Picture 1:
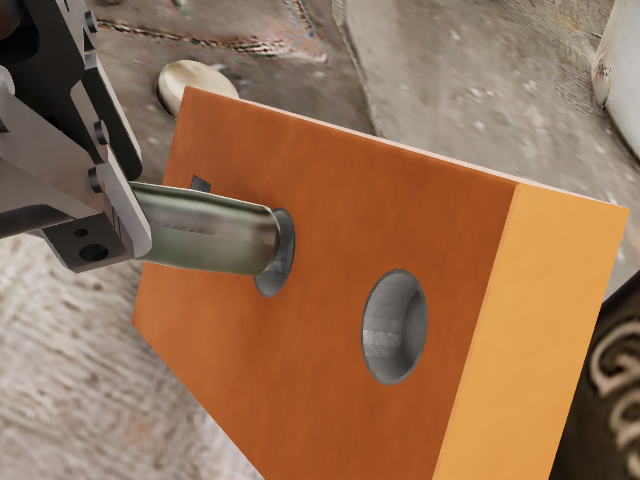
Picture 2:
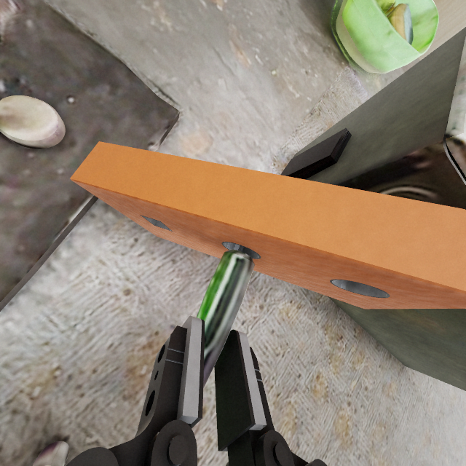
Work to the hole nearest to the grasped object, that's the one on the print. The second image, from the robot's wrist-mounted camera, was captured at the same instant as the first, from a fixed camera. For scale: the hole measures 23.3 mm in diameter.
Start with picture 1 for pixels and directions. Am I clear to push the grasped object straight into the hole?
Not yet. Move the grasped object 2.4 mm toward the bottom of the picture and 1.9 mm away from the viewer. Then push it straight in.
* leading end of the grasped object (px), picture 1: (268, 242)
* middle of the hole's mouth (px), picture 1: (273, 252)
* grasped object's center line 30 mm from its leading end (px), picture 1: (165, 226)
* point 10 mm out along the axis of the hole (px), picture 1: (240, 247)
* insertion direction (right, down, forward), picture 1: [0.86, 0.15, 0.49]
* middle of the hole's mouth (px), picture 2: (240, 250)
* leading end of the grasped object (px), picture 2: (241, 254)
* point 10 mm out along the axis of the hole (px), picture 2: (235, 266)
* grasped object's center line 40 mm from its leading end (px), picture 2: (213, 323)
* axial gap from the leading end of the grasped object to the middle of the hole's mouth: 2.7 mm
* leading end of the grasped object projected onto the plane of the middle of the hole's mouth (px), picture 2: (242, 250)
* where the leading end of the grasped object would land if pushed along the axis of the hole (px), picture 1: (277, 244)
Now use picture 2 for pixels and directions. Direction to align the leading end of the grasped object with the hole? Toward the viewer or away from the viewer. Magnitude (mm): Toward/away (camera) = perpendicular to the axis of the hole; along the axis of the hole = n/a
away, 3.0 mm
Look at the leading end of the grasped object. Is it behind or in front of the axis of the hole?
in front
